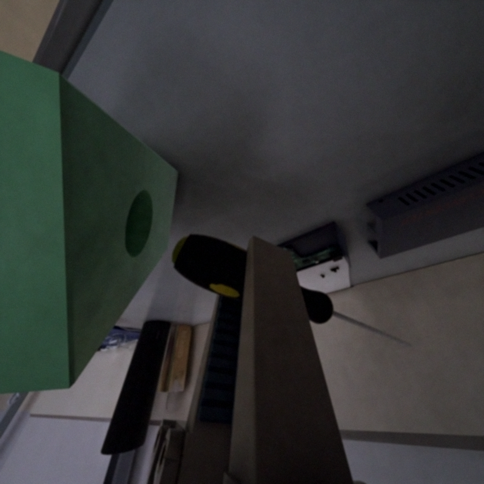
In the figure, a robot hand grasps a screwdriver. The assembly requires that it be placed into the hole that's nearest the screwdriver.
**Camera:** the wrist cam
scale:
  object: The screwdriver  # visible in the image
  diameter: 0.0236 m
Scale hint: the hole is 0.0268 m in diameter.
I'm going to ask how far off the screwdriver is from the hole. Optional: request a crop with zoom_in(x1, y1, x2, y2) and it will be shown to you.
zoom_in(80, 140, 300, 360)
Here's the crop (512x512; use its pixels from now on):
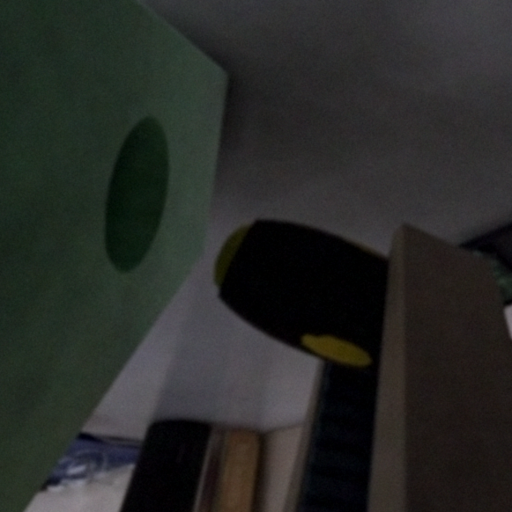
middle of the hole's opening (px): (142, 196)
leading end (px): (220, 249)
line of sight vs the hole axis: 72.6°
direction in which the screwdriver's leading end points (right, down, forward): [-0.88, -0.42, -0.22]
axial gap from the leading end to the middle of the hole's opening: 13.6 mm
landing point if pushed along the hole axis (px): (136, 237)
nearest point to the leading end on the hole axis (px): (227, 211)
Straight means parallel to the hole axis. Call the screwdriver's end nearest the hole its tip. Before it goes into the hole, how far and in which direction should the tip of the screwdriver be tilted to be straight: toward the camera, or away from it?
2.7° toward the camera
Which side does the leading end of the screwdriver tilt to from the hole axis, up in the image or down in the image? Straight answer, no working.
up
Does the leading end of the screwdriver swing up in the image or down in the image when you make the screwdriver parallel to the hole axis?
down
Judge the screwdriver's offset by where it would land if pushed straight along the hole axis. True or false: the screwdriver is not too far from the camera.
False
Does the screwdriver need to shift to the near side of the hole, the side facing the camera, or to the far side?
near
